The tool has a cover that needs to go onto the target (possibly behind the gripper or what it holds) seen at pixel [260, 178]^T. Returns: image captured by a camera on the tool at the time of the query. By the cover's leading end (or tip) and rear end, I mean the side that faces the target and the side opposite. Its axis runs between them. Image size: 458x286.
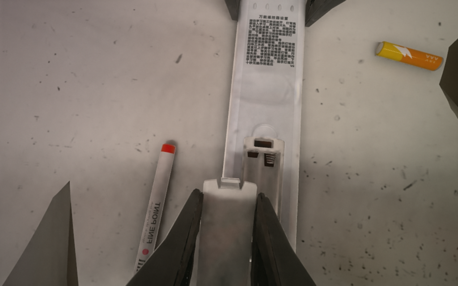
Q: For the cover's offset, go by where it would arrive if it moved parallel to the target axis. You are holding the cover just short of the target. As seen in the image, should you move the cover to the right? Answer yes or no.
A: Yes

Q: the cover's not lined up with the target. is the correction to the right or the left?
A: to the right

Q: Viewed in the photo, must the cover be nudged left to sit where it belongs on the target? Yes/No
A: No

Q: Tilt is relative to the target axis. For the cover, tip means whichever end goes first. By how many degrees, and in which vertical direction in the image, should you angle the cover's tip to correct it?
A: 16.5° down
